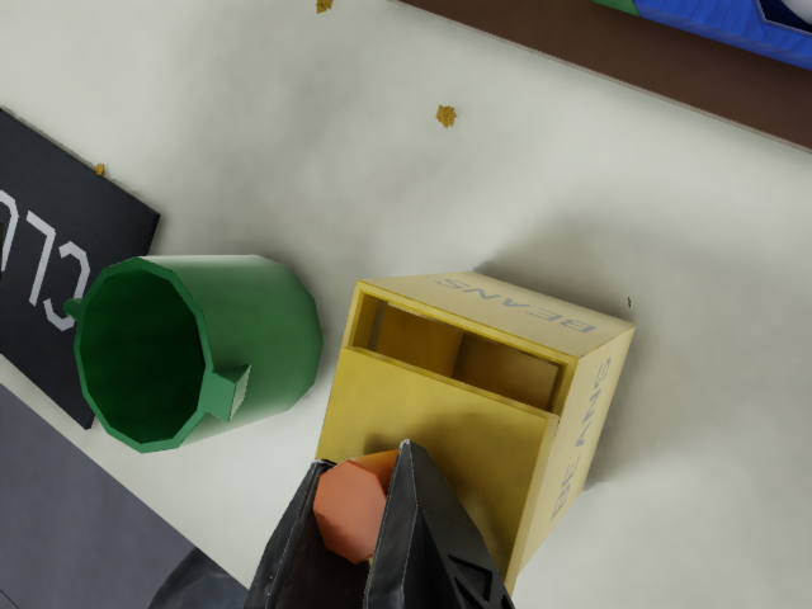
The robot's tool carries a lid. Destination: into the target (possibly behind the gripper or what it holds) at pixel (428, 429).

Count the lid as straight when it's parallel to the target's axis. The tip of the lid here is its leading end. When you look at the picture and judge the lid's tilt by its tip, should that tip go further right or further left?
The tip should go further left.

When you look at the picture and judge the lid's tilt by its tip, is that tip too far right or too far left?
The tip is too far right.

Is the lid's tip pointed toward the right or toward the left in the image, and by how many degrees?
Toward the right, 4°

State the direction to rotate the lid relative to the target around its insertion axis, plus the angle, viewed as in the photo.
clockwise, 4°

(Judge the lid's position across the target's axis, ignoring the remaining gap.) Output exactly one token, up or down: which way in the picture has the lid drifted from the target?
down

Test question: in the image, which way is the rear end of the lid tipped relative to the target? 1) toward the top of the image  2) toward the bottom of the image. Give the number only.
1

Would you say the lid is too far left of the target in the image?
No

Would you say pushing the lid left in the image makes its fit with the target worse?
No

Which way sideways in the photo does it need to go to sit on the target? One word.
left
